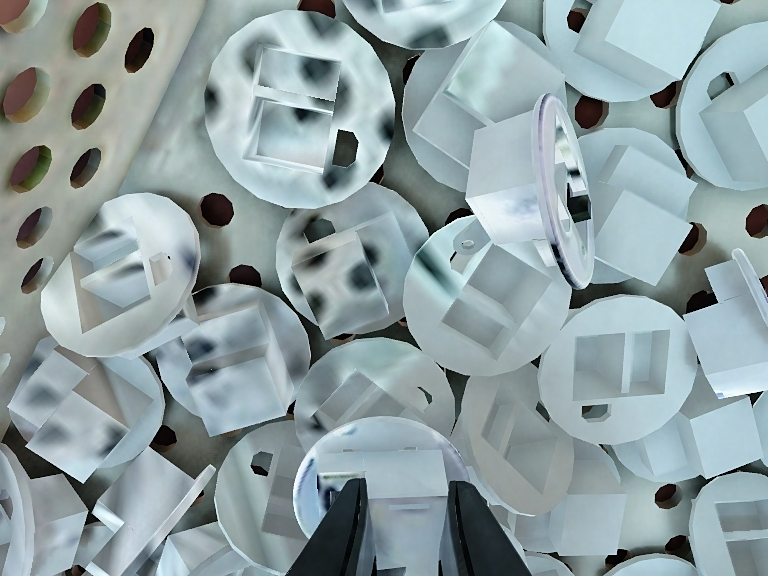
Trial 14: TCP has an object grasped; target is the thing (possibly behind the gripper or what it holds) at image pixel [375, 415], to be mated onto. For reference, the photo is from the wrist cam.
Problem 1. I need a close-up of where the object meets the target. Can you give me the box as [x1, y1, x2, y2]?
[220, 206, 590, 576]
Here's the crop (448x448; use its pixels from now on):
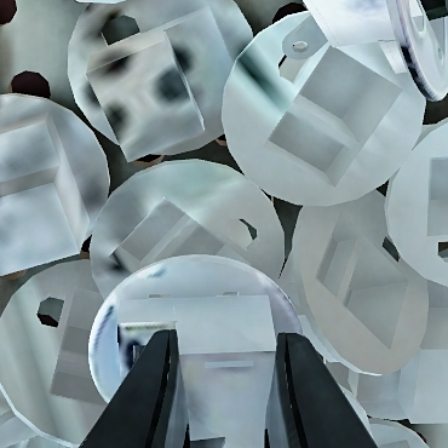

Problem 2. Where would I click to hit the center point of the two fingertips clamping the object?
(223, 371)

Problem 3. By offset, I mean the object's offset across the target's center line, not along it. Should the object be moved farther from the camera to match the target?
No

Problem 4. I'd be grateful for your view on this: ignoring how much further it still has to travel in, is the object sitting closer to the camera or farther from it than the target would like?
farther

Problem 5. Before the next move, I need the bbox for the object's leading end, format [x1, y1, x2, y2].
[91, 250, 300, 429]

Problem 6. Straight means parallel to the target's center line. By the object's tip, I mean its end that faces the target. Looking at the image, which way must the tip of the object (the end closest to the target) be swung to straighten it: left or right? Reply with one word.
left

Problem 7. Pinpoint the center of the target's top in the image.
(188, 254)

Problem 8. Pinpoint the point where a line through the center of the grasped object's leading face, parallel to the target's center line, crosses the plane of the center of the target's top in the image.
(192, 305)

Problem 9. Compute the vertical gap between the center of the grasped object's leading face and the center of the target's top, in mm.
10.8 mm

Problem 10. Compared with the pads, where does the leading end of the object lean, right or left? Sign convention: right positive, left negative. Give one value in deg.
-4

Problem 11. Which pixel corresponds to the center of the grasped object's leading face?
(196, 344)

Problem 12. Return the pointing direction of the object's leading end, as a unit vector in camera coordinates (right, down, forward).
[-0.03, -0.27, 0.96]

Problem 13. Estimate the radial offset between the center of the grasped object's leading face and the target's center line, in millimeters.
10.0 mm
